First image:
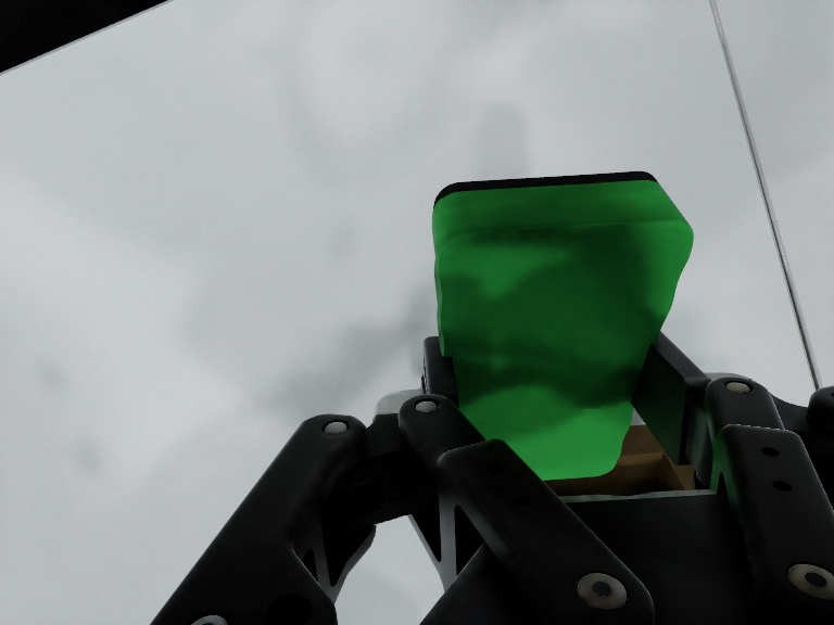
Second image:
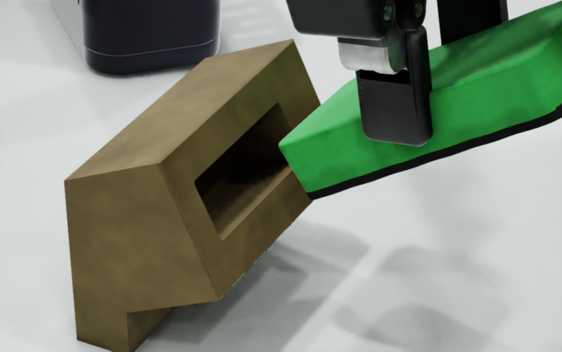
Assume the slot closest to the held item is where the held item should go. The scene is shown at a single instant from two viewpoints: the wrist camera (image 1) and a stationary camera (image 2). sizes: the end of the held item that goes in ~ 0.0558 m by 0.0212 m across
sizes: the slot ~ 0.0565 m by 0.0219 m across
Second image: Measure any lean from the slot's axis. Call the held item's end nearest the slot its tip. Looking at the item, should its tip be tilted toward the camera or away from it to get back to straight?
toward

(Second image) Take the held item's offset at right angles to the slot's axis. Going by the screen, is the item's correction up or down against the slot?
The correction is down on the screen.

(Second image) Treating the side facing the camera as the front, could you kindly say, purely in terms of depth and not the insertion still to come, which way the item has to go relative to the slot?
Toward the front

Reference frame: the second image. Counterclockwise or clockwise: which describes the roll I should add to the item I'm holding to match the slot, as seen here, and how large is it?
Counterclockwise, 2°.

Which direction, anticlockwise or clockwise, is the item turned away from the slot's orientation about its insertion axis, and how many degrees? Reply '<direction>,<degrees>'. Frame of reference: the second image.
clockwise,2

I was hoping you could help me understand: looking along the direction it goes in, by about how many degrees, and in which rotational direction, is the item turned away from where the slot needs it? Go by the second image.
2° clockwise

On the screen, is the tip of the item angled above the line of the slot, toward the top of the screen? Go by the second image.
No

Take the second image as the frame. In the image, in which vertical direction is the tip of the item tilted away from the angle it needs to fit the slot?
Down
